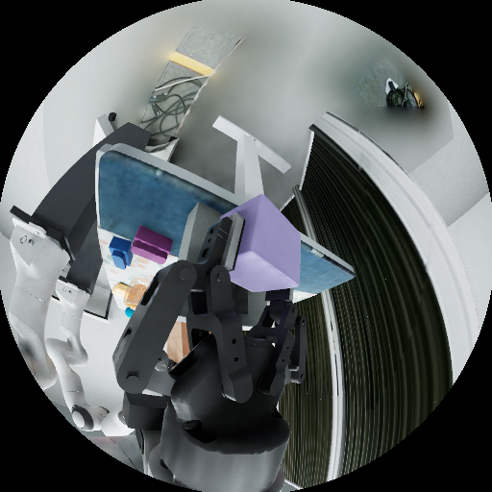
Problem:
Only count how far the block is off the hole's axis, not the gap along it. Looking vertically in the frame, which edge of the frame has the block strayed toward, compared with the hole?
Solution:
The top edge
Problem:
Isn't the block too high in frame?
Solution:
Yes
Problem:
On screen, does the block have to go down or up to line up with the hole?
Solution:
Down
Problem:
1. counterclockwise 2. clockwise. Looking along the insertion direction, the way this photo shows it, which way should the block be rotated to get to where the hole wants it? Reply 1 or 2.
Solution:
1
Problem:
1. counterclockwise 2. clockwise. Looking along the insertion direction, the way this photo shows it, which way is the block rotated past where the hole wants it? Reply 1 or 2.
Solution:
2
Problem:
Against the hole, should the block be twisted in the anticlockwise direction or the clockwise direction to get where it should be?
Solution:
anticlockwise
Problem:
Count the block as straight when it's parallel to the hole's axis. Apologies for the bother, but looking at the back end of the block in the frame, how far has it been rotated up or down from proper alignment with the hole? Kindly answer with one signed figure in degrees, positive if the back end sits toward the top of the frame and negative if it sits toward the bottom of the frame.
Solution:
-12°
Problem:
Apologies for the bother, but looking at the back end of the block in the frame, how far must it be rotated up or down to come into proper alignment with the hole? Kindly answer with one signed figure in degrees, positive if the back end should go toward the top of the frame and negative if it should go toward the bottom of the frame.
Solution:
+12°
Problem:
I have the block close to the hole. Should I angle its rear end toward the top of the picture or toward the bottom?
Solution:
Top
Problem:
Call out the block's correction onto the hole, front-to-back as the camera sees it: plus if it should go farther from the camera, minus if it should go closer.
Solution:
+5.0 mm
